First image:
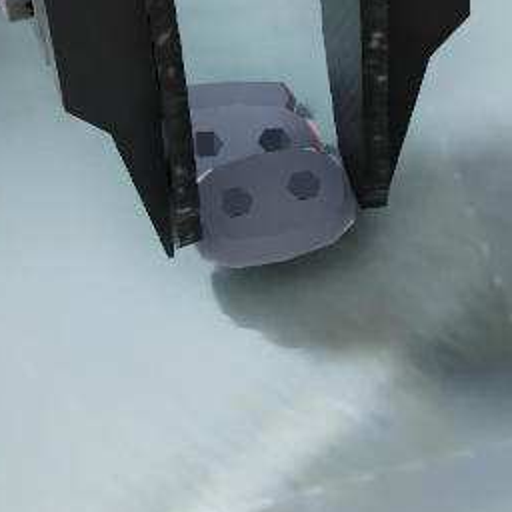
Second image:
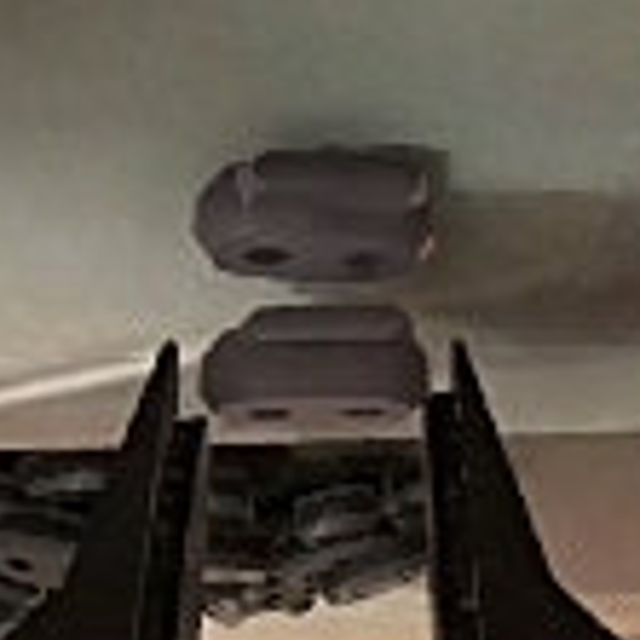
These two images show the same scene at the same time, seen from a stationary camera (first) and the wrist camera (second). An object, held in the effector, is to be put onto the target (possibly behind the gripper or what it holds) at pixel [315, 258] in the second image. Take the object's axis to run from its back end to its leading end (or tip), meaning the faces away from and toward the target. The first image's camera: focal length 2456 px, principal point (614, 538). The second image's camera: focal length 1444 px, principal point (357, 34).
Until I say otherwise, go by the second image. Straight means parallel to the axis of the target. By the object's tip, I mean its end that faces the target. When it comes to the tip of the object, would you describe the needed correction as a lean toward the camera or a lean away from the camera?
Away
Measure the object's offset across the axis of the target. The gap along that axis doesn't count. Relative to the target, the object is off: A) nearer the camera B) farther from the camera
B
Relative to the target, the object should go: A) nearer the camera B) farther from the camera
A
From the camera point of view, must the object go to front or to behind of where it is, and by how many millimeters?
To front, 14.3 mm
